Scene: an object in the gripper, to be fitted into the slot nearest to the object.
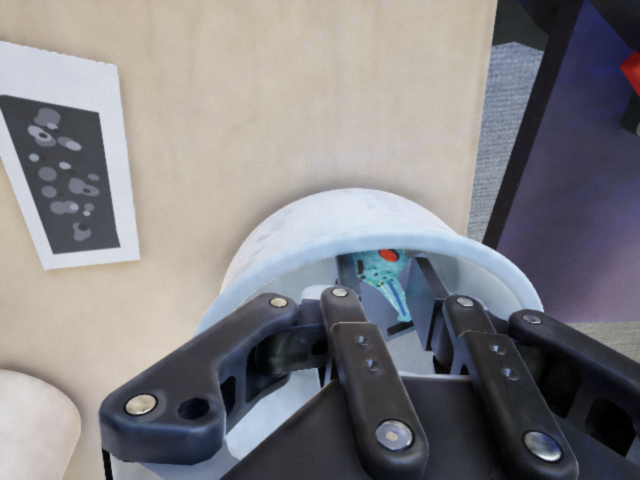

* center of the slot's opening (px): [406, 324]
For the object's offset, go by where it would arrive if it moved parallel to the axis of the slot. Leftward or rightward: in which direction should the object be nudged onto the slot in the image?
Leftward
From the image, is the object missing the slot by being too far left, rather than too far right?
No
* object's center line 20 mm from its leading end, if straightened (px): [388, 294]
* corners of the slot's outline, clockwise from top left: [386, 328], [425, 312], [427, 320], [387, 336]
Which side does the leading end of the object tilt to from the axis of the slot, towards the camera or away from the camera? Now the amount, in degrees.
4 degrees away
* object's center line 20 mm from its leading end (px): [393, 293]
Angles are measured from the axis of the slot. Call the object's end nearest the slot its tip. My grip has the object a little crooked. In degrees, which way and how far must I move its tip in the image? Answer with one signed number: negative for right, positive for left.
-6°
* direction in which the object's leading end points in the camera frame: [0.46, 0.71, 0.53]
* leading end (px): [409, 320]
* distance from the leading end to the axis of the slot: 2 mm
